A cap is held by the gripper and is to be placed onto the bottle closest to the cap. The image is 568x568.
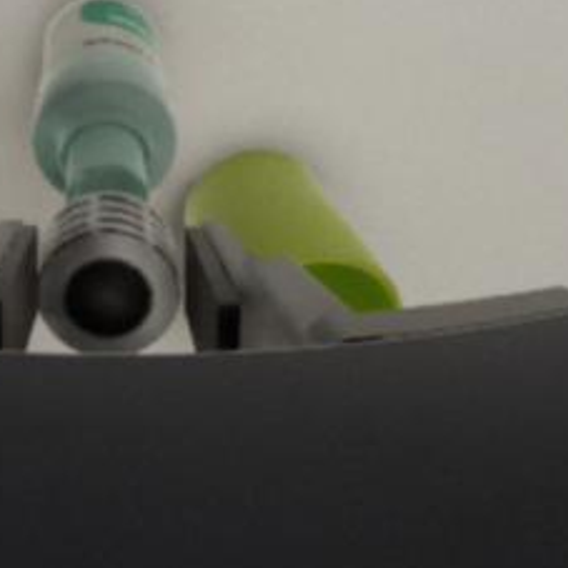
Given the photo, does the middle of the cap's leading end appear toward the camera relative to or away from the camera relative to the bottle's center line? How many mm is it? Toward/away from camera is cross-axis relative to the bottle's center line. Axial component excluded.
4.8 mm toward
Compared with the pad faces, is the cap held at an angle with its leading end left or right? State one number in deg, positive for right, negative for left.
-1
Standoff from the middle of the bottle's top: 29.7 mm
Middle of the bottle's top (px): [107, 199]
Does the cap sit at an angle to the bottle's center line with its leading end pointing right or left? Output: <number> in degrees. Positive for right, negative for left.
1
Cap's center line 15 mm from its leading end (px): [108, 281]
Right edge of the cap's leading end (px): [174, 251]
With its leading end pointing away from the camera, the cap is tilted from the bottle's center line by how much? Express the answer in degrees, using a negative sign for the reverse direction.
15
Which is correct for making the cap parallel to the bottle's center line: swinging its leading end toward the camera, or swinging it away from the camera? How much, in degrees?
15° toward
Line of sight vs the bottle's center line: 31°
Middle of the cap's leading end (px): [108, 253]
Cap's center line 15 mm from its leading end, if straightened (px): [109, 298]
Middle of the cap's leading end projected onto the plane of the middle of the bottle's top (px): [105, 183]
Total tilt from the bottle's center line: 15°
